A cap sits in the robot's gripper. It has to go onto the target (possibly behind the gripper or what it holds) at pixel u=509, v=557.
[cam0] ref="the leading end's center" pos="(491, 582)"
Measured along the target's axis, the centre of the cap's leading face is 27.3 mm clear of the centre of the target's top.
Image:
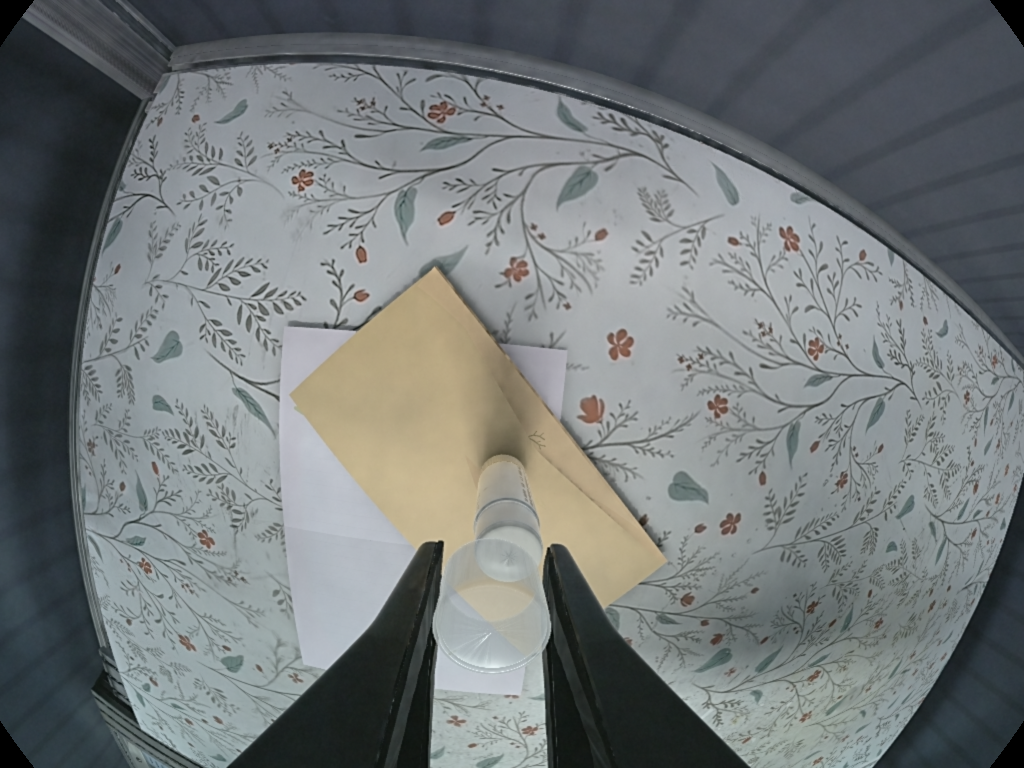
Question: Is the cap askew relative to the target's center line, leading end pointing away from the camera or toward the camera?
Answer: Away
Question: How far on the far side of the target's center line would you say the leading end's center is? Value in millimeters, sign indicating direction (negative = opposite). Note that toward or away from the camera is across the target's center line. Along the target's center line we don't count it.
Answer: -7.0
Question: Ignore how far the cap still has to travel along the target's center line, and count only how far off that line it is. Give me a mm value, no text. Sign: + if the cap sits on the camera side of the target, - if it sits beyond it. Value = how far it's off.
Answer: 7.0
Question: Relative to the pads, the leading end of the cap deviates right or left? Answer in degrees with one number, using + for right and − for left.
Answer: 0
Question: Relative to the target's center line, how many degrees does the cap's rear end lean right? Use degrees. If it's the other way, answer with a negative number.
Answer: 1
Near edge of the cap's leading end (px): (489, 537)
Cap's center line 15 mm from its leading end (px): (491, 609)
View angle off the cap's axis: 26 degrees
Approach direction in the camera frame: [-0.04, -0.08, 1.00]
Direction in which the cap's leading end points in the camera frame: [-0.05, 0.02, 1.00]
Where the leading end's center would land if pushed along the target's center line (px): (491, 539)
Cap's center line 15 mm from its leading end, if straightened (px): (491, 614)
